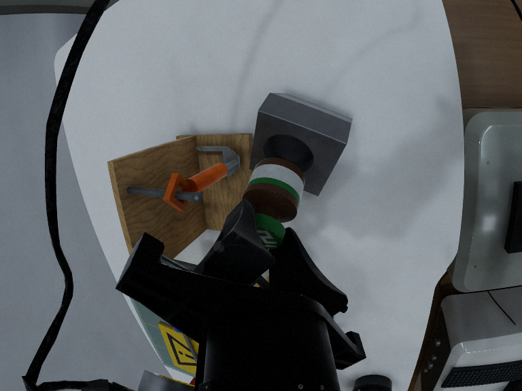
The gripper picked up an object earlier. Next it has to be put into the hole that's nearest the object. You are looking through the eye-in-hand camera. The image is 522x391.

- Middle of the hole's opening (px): (287, 155)
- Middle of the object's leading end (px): (279, 175)
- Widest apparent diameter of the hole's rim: 53 px
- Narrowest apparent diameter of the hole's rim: 35 px
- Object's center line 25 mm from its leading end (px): (271, 199)
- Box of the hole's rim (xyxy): [263, 134, 313, 173]
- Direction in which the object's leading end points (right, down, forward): [0.29, -0.79, 0.55]
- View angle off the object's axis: 52°
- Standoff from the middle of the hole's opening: 19.8 mm
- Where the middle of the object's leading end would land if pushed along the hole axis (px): (287, 158)
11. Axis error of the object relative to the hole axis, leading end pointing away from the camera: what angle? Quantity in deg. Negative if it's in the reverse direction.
1
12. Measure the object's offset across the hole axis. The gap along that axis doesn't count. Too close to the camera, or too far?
Too far.
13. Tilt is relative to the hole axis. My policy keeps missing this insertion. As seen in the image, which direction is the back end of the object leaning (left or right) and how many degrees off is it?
Right, 4 degrees
